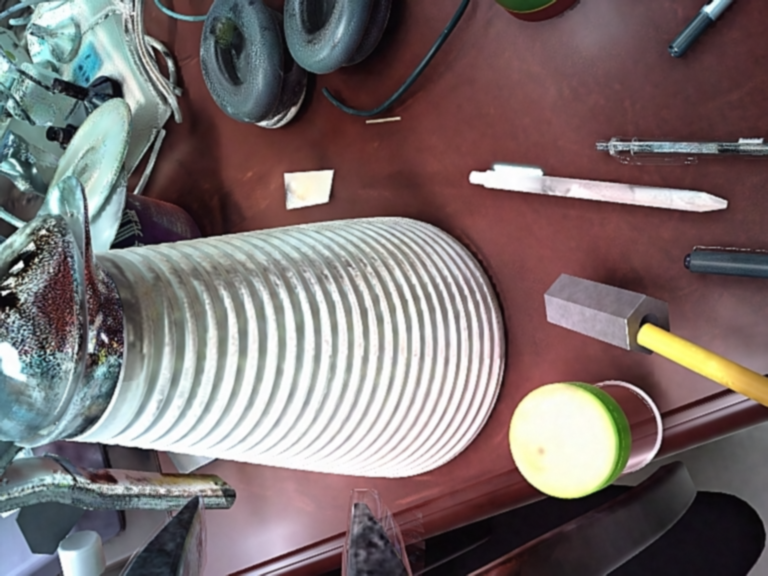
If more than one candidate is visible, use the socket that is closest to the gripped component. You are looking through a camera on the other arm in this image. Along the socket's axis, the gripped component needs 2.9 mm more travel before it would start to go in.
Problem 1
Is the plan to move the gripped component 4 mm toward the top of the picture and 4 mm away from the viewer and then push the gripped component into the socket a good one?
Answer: No. Tilt the gripped component's rear end 7 degrees toward the top of the picture and 12 degrees toward the viewer, pivoting on its leading end. Then make that move, and push it straight in.
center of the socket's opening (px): (648, 325)
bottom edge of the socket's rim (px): (644, 338)
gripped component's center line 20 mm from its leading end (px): (687, 354)
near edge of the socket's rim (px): (639, 322)
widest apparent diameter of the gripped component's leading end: 23 px
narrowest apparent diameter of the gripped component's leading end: 12 px
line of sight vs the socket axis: 49 degrees
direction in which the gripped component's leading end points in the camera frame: [-0.57, -0.35, 0.74]
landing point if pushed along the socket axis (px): (639, 332)
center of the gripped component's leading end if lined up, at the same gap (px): (654, 327)
